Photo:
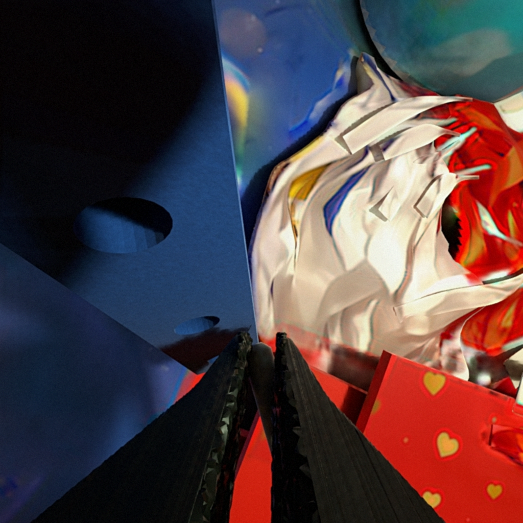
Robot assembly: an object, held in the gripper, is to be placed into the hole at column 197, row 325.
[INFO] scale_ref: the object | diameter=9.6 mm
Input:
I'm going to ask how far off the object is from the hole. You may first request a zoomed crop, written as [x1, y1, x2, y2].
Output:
[100, 210, 340, 450]
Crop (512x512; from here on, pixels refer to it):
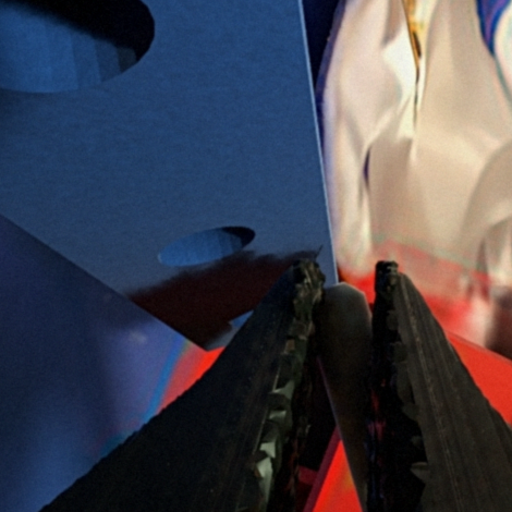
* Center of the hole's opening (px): (207, 246)
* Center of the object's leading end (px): (330, 287)
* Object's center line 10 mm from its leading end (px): (349, 351)
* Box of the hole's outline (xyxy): [157, 226, 255, 265]
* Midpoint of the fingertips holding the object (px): (346, 297)
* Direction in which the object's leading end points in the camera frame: [-0.29, -0.94, 0.15]
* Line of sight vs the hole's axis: 72°
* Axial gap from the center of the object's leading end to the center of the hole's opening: 6.4 mm
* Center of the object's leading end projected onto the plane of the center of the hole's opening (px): (318, 248)

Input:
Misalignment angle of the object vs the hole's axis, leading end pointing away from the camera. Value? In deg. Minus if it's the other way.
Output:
-17

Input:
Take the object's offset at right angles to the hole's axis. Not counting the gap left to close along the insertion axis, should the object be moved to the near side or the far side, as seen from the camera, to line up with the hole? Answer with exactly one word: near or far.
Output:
near

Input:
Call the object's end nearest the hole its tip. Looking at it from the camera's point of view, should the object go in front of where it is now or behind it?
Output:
front

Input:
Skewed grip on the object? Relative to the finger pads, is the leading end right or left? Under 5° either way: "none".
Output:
Left

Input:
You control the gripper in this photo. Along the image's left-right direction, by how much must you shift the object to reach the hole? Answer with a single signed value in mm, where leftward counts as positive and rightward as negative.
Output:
+15.3 mm

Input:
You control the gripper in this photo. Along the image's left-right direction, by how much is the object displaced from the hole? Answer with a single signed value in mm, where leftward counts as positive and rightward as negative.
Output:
-15.3 mm
